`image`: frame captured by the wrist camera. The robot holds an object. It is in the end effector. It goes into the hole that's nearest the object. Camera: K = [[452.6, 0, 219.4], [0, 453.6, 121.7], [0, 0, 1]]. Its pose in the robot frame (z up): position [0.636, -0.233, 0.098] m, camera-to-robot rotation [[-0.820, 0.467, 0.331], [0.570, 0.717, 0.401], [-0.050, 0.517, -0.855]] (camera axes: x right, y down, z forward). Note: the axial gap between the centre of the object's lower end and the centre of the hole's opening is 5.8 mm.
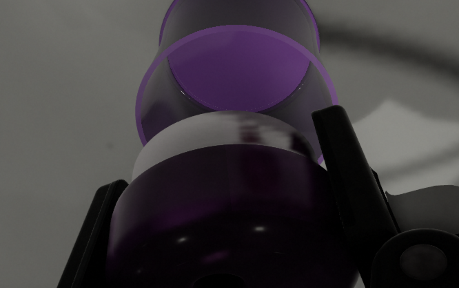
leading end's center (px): (225, 180)
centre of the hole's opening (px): (235, 122)
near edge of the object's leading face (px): (231, 110)
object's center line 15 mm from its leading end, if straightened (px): (222, 230)
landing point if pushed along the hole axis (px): (226, 164)

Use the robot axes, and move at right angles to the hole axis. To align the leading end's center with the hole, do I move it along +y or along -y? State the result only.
-y

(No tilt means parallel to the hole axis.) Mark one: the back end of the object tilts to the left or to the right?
right

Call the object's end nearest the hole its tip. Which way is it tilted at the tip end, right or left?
left

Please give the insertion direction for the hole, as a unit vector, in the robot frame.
[0.00, 0.00, -1.00]

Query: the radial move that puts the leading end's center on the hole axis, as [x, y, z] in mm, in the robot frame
[-7.9, -8.1, 0.0]

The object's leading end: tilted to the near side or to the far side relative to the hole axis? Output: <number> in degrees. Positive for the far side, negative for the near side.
-11

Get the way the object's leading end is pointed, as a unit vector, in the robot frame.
[-0.02, -0.22, -0.98]

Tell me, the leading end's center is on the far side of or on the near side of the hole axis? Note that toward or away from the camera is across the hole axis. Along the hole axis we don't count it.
far side

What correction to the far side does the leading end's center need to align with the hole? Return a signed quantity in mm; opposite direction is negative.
-11
